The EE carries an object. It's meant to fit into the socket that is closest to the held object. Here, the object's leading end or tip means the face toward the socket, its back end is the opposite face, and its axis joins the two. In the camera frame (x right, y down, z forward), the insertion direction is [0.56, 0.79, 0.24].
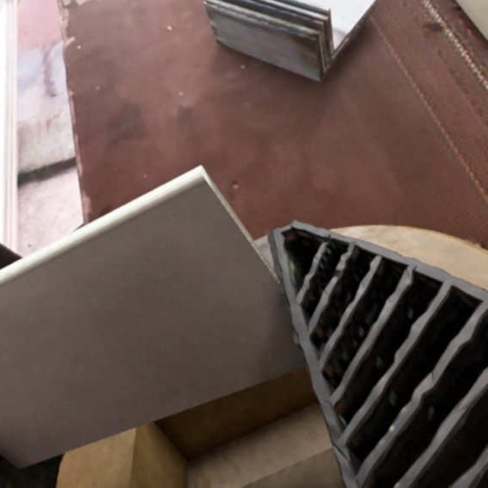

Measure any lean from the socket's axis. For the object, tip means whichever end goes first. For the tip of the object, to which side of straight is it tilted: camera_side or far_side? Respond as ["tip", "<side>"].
["tip", "far_side"]
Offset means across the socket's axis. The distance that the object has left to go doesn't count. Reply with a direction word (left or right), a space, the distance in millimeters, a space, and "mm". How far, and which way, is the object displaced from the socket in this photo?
left 7.5 mm
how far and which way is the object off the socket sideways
7.5 mm left
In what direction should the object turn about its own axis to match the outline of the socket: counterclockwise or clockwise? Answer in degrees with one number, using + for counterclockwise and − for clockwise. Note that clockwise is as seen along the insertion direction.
6
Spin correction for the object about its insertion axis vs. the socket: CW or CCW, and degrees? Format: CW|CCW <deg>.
CCW 6
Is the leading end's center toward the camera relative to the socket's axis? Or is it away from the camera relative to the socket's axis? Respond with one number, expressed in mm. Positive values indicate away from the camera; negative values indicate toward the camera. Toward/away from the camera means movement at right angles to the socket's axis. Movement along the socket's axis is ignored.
-0.3
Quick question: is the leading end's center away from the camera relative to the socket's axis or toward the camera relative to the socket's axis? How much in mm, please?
Toward, 0.3 mm
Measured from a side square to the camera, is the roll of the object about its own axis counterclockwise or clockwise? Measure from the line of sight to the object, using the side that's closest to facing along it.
Clockwise
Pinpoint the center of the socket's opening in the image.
(257, 401)
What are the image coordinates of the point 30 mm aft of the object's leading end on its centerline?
(59, 232)
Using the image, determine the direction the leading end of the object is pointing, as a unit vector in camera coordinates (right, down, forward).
[0.54, 0.74, 0.40]
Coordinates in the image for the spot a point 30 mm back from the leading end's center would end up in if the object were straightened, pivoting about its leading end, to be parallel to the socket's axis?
(62, 218)
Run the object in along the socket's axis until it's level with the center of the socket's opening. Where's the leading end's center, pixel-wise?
(229, 429)
